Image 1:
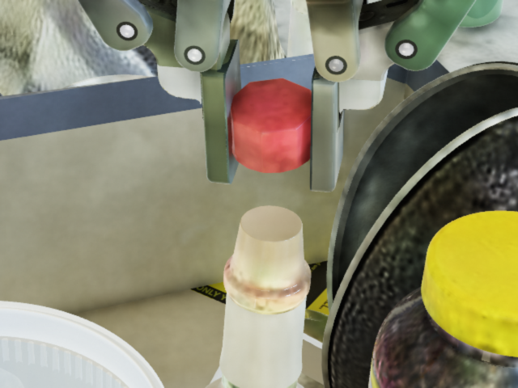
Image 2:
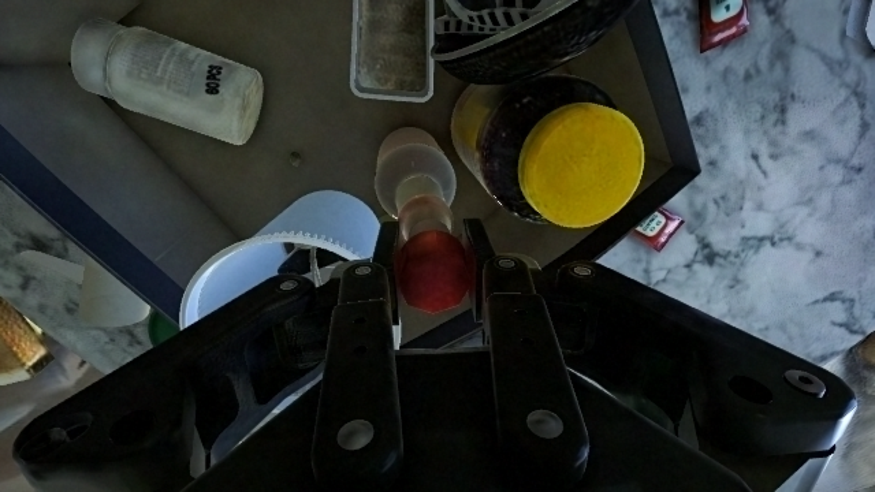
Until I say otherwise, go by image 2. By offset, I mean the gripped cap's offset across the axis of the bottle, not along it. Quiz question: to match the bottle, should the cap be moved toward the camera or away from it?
Away from it
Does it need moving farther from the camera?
Yes.
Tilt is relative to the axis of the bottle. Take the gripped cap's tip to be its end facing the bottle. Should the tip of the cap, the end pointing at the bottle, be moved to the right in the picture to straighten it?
No
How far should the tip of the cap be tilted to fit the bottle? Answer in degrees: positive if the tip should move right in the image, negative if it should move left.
-5°
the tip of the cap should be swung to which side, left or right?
left
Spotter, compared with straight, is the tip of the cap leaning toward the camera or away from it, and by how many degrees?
Toward the camera, 6°
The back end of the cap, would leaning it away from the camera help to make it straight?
No
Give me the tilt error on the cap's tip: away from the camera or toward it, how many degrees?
Toward the camera, 6°
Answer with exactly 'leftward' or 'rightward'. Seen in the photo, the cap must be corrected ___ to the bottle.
rightward
